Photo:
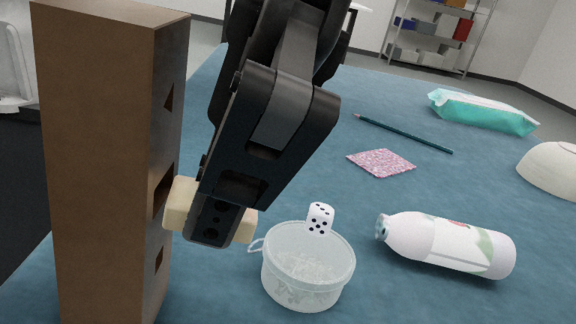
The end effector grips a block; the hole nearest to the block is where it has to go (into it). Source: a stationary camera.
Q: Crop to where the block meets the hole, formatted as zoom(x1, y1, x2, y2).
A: zoom(130, 100, 300, 270)
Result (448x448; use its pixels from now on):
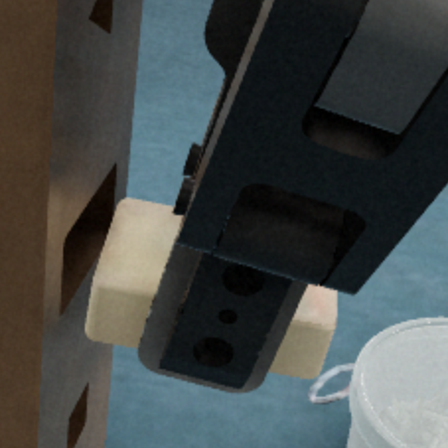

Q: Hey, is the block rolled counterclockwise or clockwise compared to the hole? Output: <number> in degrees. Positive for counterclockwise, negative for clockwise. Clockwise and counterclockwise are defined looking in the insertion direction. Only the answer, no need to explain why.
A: +4

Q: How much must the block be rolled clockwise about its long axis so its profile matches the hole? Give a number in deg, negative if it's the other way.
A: +4

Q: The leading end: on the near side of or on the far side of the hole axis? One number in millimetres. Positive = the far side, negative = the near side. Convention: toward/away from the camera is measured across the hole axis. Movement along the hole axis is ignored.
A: +2.0

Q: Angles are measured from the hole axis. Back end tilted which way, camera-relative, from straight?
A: Away from the camera.

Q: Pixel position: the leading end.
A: (99, 262)

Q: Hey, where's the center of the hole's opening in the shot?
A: (90, 235)

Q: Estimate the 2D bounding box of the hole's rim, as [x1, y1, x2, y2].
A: [59, 159, 117, 319]

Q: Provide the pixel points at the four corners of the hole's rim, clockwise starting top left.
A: (117, 159), (111, 232), (59, 319), (63, 238)

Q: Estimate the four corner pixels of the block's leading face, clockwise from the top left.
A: (119, 193), (111, 250), (78, 337), (86, 277)

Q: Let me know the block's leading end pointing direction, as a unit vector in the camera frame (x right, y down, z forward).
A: [-0.96, -0.21, -0.17]

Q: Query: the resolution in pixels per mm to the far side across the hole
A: 1.4

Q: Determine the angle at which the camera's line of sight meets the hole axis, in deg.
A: 76 deg

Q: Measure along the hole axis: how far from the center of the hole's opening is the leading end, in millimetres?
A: 2.4 mm

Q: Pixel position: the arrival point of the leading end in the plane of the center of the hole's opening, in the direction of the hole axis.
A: (86, 260)

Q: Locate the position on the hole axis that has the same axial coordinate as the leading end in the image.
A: (103, 238)
